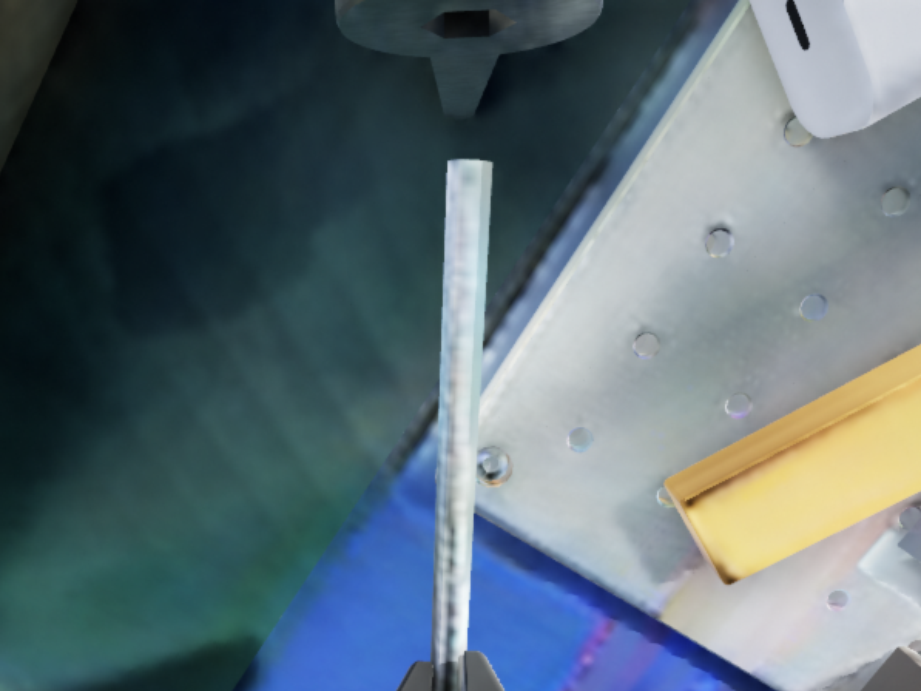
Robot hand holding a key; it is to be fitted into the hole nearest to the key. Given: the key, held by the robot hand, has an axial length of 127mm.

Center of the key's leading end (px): [470, 161]
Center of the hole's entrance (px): [468, 24]
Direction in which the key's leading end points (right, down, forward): [0.04, -0.95, -0.32]
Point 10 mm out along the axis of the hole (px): [470, 117]
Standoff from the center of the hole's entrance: 14.9 mm
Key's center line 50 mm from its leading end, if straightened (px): [479, 532]
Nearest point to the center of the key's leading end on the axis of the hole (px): [471, 160]
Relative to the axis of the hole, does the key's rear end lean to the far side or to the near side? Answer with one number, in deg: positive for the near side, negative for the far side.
-2
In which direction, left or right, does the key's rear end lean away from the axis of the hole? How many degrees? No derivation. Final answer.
Left, 4°
